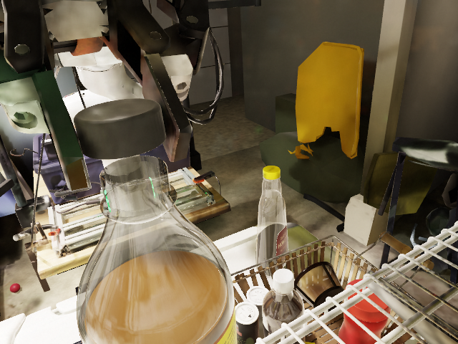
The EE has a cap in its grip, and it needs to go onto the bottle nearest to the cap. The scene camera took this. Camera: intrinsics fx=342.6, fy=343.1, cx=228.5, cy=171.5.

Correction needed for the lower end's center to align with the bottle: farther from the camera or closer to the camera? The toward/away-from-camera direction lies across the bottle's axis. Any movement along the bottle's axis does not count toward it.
Closer
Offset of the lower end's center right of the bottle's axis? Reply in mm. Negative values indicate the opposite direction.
-0.8
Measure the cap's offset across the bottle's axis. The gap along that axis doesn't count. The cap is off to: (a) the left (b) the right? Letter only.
a
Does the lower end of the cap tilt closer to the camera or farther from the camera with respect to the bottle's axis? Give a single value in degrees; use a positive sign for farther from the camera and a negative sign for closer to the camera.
0
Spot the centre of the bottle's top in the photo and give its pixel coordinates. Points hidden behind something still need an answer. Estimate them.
(132, 167)
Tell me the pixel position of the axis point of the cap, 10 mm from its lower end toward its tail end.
(119, 116)
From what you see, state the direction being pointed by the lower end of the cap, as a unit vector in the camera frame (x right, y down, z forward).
[0.08, 0.89, 0.45]
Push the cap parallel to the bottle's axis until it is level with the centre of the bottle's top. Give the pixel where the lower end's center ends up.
(130, 165)
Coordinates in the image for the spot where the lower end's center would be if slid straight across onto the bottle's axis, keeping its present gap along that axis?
(127, 145)
